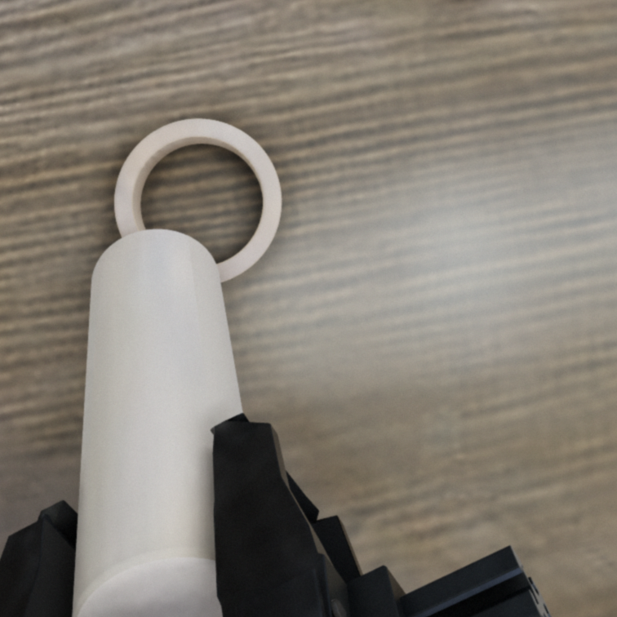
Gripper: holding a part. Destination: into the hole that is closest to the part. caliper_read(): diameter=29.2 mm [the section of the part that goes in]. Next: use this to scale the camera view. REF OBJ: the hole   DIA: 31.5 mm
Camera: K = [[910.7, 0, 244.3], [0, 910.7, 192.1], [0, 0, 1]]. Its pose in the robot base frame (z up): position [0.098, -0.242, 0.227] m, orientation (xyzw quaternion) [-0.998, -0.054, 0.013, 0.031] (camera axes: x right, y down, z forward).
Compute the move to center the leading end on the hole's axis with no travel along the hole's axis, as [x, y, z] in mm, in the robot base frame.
[6.4, 20.2, 0.0]

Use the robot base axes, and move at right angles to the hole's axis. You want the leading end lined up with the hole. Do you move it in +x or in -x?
+x

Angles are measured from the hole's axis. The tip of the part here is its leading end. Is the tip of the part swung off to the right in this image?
No.

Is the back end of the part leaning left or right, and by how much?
Right, 8°

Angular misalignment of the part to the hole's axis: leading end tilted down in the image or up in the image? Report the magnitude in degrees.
Up, 31 deg

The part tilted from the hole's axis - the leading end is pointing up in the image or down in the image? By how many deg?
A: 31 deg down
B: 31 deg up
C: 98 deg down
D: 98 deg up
B

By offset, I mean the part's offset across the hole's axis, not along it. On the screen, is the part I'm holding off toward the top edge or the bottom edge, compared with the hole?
bottom

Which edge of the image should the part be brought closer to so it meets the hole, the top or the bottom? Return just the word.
top

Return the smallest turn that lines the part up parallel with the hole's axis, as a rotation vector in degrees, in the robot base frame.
[-30, -12, 0]

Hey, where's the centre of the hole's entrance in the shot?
(197, 201)

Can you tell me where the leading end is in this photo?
(156, 283)

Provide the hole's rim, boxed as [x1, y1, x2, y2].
[132, 136, 262, 266]

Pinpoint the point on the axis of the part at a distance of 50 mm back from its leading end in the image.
(164, 434)

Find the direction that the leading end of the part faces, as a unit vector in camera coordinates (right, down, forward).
[-0.12, -0.46, 0.88]

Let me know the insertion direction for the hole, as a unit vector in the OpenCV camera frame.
[0.02, 0.06, 1.00]

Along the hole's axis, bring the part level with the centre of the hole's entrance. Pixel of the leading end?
(161, 282)
